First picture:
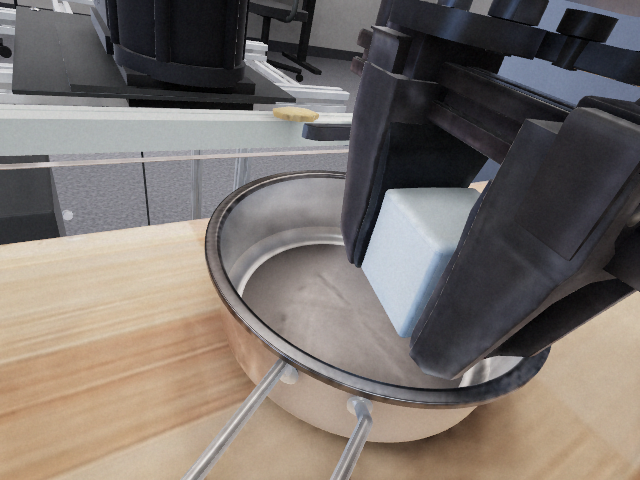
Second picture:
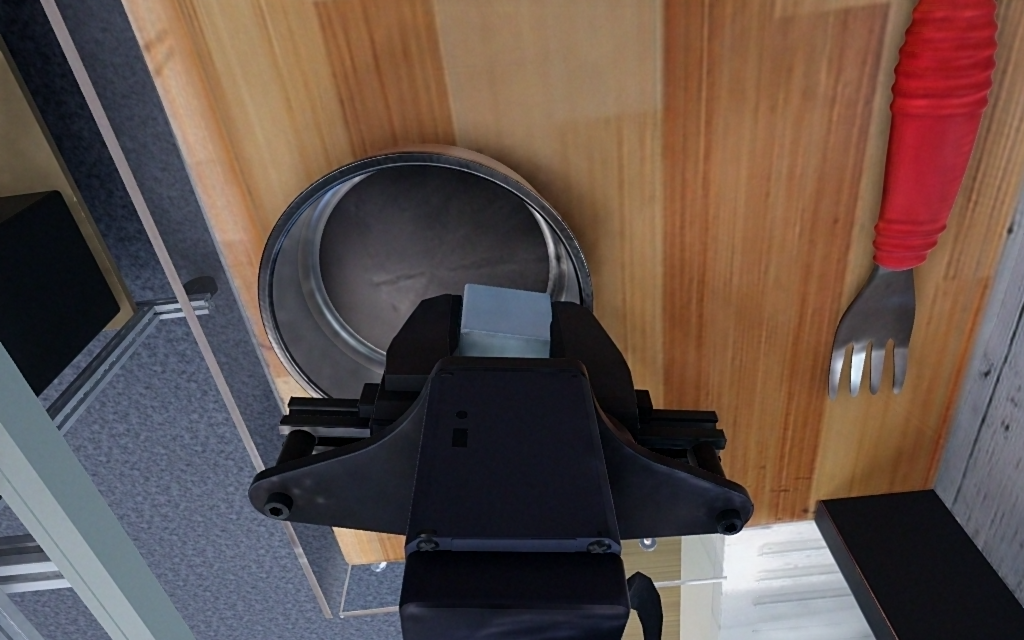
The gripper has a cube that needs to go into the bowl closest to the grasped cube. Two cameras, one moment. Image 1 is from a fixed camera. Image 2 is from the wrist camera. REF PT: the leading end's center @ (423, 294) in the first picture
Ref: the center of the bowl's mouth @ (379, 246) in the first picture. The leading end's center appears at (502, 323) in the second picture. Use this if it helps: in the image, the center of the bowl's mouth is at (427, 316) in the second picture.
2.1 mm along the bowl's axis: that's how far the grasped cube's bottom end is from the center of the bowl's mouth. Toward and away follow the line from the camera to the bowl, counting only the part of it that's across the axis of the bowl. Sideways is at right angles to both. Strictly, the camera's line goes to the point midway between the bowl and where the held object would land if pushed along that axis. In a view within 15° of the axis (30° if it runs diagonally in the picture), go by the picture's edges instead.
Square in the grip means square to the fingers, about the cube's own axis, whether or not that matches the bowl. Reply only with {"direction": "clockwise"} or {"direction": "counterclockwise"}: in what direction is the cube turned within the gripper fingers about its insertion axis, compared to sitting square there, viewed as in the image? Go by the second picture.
{"direction": "clockwise"}
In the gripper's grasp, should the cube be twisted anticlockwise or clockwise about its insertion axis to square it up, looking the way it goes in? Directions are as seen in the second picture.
Anticlockwise
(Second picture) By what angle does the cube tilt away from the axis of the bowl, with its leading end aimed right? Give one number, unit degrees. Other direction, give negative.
0
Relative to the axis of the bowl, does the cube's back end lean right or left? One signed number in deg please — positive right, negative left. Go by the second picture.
0
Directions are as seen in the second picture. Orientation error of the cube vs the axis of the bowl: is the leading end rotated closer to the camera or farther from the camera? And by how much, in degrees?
2 degrees closer
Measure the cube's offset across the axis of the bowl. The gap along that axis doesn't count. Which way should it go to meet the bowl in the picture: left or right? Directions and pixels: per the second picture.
Left
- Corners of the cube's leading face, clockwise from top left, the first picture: (358, 265), (440, 261), (495, 327), (399, 340)
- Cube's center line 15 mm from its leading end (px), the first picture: (445, 245)
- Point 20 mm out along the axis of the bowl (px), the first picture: (402, 184)
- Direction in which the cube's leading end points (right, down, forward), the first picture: [-0.17, 0.80, 0.57]
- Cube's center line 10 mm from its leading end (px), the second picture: (502, 344)
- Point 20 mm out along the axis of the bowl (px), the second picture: (420, 356)
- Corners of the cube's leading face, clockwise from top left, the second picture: (465, 281), (550, 292), (536, 362), (457, 353)
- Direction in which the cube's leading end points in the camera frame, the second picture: [0.00, -0.56, 0.83]
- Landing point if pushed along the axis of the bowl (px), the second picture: (502, 319)
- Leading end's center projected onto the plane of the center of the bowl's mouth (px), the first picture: (420, 301)
